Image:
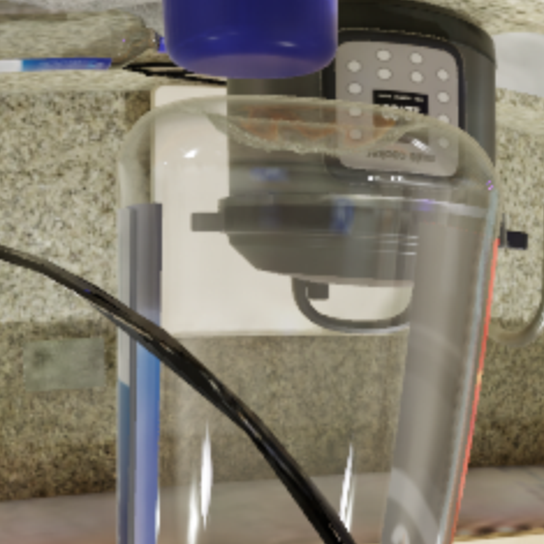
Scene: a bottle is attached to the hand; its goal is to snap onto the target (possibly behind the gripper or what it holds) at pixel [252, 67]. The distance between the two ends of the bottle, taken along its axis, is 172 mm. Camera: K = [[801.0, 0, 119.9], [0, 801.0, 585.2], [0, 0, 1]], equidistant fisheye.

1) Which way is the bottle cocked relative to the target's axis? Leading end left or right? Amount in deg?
3° right
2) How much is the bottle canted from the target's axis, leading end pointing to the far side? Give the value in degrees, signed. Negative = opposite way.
-4
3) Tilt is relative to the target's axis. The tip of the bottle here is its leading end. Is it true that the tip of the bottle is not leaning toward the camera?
No
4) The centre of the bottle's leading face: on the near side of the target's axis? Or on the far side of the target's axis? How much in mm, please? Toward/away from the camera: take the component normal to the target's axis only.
7 mm to the near side
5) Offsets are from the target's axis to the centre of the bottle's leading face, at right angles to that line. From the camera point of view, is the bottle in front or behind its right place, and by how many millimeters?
In front, 7 mm
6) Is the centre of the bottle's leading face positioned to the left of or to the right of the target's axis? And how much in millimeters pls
9 mm right
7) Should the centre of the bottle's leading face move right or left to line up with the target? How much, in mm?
9 mm left
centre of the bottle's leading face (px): [306, 111]
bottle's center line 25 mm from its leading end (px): [300, 251]
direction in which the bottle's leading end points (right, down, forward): [0.00, -0.88, -0.48]
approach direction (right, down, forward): [-0.03, -0.91, -0.42]
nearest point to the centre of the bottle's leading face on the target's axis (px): [253, 116]
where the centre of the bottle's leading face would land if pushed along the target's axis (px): [304, 60]
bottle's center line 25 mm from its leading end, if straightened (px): [307, 252]
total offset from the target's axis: 12 mm
